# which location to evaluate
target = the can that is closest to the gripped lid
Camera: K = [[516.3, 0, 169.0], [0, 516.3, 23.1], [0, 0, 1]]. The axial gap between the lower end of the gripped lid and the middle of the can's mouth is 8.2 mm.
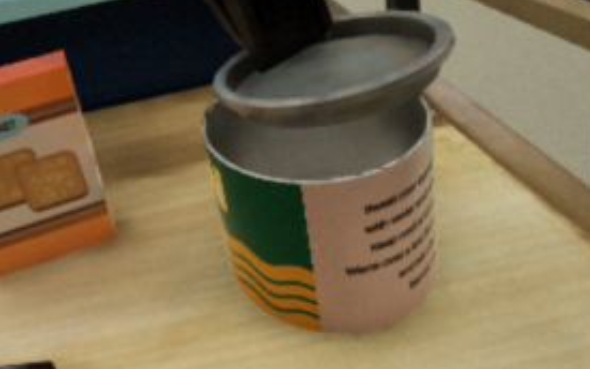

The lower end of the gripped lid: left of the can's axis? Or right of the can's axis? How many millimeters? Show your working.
Leading end at (331, 79), can at (309, 112)
Gap along the axis ≈ 8.2 mm
Pushed straight in, it lands at (333, 103)
Its miss has a component of 25.3 px right
Scale that way ≈ 3.51 px/mm
Offset = 25.3 / 3.51 = 7.2 mm
Answer: right, 7.2 mm

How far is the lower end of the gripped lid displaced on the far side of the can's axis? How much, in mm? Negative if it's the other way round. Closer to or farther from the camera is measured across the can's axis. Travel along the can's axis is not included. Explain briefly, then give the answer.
Leading end at (331, 79), can at (309, 112)
Gap along the axis ≈ 8.2 mm
Pushed straight in, it lands at (333, 103)
Its miss has a component of 7.3 px farther from the camera
Scale that way ≈ 1.76 px/mm
Offset = 7.3 / 1.76 = 4.1 mm
Answer: 4.1

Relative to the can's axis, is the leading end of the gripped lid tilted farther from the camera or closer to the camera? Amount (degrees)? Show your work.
If it were straight, the gripped lid would be seen about 62° from end-on
It's seen about 68° from end-on
Its top leans 68 - 62 = 6° farther from the camera, so its leading end points closer to the camera
Answer: closer, 6°

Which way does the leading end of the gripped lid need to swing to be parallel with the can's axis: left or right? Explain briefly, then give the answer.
Leading end at (331, 79)
10 mm back along its center line: (322, 47)
If it were straight, that would be at (327, 48)
The difference has a component of 5.4 px left
At about 3.63 px/mm, that's 5.4 / 3.63 = 1.5 mm
Its top leans asin(1.5 / 10) = 9° that way, so its leading end points right
Answer: left
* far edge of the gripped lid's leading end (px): (326, 47)
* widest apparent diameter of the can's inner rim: 220 px
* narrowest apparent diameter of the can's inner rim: 113 px
